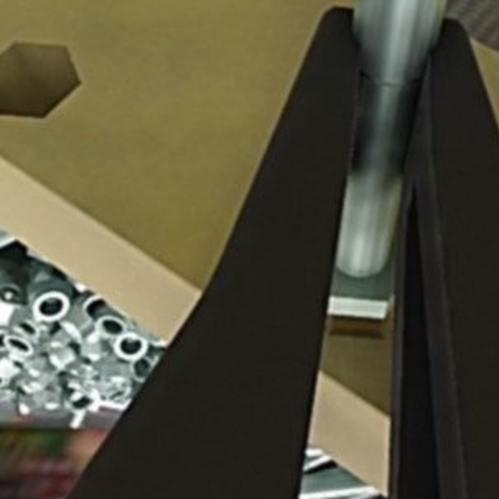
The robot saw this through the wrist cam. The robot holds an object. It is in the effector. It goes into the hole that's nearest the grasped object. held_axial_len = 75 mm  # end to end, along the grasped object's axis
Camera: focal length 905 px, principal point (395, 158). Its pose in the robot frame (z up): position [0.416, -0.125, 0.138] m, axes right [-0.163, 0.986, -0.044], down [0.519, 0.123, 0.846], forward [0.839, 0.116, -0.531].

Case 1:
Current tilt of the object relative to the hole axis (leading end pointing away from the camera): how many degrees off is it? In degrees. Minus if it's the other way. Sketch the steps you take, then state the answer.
If it were straight, the object would be seen about 25° from end-on
It's seen about 28° from end-on
Its rear end leans 28 - 25 = 3° further from the camera, so its leading end points nearer to the camera
=> -3
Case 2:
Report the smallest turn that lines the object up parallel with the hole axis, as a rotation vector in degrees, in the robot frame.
[0, 3, 3]
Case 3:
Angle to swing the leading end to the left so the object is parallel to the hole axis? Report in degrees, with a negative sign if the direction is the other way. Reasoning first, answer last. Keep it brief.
Leading end at (356, 272)
30 mm back along its center line: (379, 131)
If it were straight, that would be at (364, 145)
The difference has a component of 14.6 px to the right
At about 9.96 px/mm, that's 14.6 / 9.96 = 1.5 mm
Its rear end leans asin(1.5 / 30) = 3° that way, so its leading end points to the left
=> -3
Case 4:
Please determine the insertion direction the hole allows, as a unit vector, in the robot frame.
[0.99, 0.10, 0.00]
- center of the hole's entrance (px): (358, 288)
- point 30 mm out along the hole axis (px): (366, 172)
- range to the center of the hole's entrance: 12.2 cm
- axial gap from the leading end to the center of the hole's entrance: 5.5 mm
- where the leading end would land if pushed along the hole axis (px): (355, 289)
